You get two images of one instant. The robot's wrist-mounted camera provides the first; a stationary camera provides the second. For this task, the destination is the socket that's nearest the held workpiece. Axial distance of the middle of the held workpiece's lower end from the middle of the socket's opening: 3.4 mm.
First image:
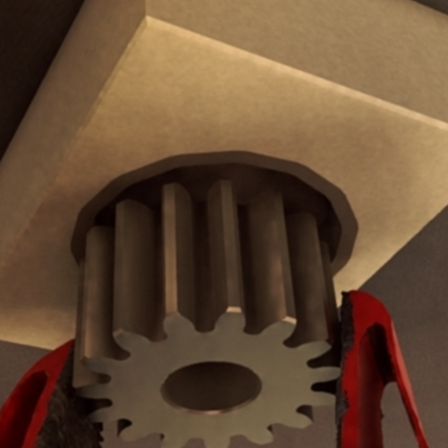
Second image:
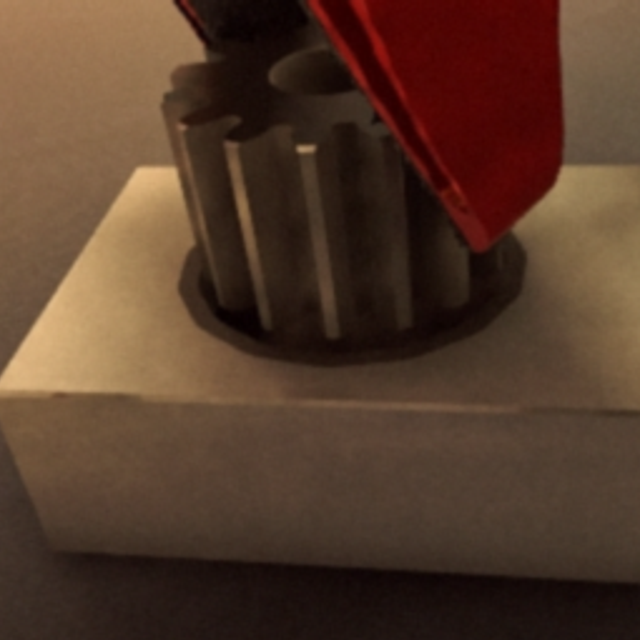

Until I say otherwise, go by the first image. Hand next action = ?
Tilt the held workpiece's tail end 2.9 deg further from the camera, pivoting on its leading end. Shift the held workpiece 2.0 mm to the right. Then slide it straight in.
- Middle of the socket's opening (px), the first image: (216, 245)
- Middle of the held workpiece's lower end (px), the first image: (205, 261)
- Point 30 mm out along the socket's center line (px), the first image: (226, 400)
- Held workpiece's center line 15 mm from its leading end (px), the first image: (208, 334)
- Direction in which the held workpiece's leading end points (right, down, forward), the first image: [-0.08, -0.75, 0.65]
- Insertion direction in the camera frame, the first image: [-0.09, -0.79, 0.61]
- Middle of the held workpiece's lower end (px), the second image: (354, 248)
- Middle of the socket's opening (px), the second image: (351, 262)
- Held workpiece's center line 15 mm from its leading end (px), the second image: (342, 147)
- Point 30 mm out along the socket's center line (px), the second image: (336, 48)
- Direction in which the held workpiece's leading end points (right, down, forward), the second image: [0.10, 0.72, 0.69]
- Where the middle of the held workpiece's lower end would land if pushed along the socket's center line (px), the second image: (355, 269)
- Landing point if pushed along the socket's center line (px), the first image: (204, 245)

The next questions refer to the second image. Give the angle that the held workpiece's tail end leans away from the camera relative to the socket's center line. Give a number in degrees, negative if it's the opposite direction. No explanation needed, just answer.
-1.4
